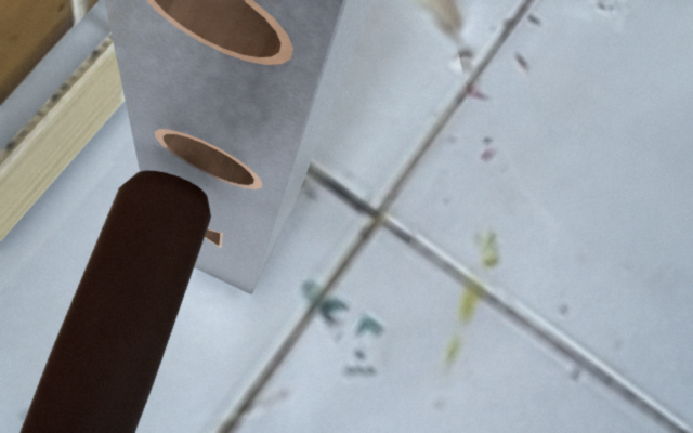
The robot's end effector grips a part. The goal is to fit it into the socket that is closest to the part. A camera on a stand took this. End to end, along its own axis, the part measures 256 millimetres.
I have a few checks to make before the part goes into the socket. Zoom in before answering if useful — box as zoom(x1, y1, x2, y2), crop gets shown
zoom(0, 43, 390, 433)
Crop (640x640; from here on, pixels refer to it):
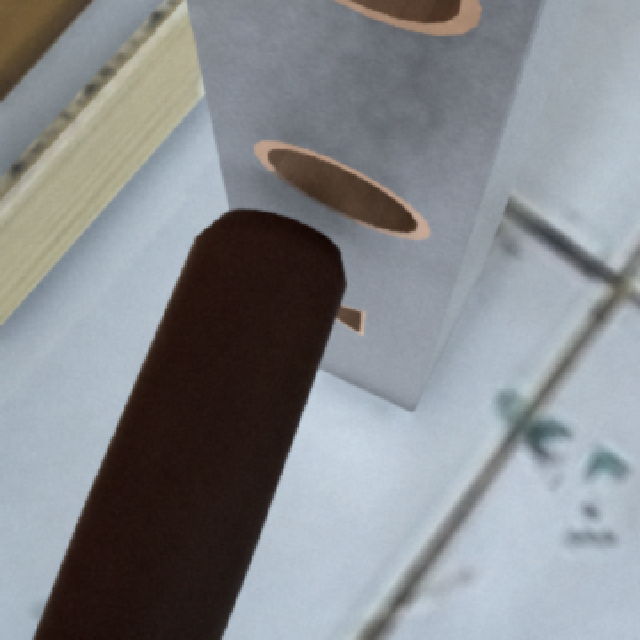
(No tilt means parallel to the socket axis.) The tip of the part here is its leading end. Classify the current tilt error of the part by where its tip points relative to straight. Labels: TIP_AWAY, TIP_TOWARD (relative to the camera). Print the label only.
TIP_AWAY
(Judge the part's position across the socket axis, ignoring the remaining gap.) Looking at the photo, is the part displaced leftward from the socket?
Yes
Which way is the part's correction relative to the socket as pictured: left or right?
Right
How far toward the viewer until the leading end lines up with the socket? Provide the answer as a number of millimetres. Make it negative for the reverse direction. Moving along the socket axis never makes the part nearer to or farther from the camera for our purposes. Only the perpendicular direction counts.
13.2
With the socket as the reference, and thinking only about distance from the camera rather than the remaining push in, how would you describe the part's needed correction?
Closer to the camera
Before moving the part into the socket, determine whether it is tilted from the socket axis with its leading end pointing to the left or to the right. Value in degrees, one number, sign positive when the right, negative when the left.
-7.1
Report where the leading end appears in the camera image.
(281, 237)
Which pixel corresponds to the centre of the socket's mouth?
(342, 191)
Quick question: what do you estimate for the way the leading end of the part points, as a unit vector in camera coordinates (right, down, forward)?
[0.22, -0.86, 0.46]
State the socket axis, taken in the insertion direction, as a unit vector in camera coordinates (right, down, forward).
[0.40, -0.86, 0.32]
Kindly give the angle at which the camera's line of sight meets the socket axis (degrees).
72.0°
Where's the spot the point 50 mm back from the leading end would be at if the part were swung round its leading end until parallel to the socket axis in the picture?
(125, 522)
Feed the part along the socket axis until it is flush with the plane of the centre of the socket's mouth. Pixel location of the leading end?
(302, 198)
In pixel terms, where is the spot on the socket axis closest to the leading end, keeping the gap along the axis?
(320, 232)
